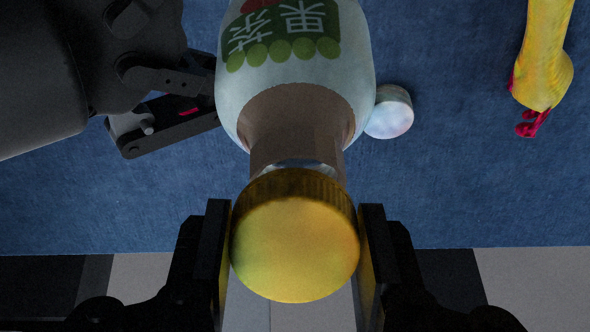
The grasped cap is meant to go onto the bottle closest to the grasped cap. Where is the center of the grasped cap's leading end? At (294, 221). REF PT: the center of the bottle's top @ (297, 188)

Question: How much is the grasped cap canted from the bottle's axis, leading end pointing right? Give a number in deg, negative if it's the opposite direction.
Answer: 1
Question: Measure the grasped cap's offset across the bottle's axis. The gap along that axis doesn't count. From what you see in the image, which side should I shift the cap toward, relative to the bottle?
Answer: The right
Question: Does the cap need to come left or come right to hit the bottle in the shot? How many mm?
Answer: Right, 1.7 mm
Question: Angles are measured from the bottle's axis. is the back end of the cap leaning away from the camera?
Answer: no
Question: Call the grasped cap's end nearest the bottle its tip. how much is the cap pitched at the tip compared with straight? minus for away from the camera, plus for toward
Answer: -20°
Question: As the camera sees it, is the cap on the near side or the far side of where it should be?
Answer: the near side
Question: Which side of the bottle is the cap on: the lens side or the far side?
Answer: the lens side
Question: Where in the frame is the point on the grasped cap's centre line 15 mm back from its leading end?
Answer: (294, 250)
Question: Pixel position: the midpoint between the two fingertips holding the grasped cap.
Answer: (294, 235)
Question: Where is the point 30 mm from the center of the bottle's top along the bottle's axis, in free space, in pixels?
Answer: (301, 263)
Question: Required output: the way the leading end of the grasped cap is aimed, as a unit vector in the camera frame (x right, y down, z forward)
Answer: [-0.01, -0.47, 0.88]
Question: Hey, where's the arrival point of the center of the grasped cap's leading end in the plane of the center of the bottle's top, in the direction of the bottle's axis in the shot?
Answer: (292, 177)
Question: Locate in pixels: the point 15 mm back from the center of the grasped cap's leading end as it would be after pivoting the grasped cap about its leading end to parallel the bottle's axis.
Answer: (295, 262)
